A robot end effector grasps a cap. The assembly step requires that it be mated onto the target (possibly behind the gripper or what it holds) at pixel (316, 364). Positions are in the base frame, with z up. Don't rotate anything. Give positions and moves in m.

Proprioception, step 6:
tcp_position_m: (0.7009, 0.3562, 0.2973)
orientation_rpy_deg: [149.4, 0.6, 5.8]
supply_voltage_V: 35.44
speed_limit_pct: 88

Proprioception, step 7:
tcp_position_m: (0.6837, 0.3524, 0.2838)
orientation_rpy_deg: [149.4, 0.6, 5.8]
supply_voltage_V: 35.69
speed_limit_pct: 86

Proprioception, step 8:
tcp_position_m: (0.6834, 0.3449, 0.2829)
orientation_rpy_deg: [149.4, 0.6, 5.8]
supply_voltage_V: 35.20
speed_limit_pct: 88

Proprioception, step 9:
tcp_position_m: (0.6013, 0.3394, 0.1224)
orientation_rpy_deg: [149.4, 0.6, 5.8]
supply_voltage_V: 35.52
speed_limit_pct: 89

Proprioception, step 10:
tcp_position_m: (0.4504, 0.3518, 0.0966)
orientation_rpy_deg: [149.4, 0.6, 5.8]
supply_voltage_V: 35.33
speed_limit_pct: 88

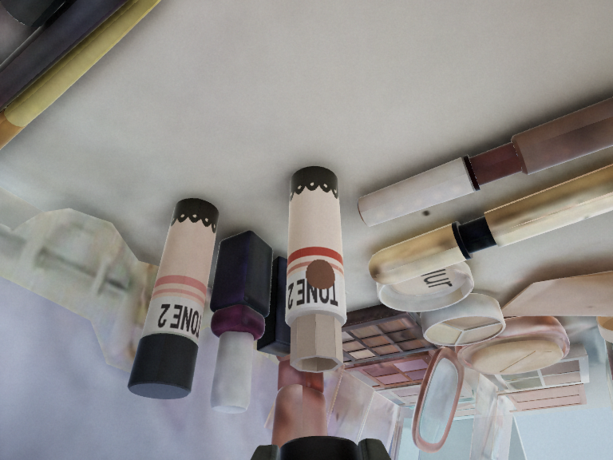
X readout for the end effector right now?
0.4504 m
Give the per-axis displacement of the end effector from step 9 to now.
(-0.1509, 0.0124, -0.0258)
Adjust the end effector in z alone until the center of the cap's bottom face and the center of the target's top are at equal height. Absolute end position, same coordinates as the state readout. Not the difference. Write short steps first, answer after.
Now at (0.4504, 0.3518, 0.0966)
Move by (0.0000, 0.0000, -0.0216)
x: 0.4504 + 0.0000 = 0.4504
y: 0.3518 + 0.0000 = 0.3518
z: 0.0966 - 0.0216 = 0.0750
Final answer: (0.4504, 0.3518, 0.0750)
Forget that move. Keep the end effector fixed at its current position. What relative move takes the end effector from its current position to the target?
(0.0000, 0.0000, 0.0000)
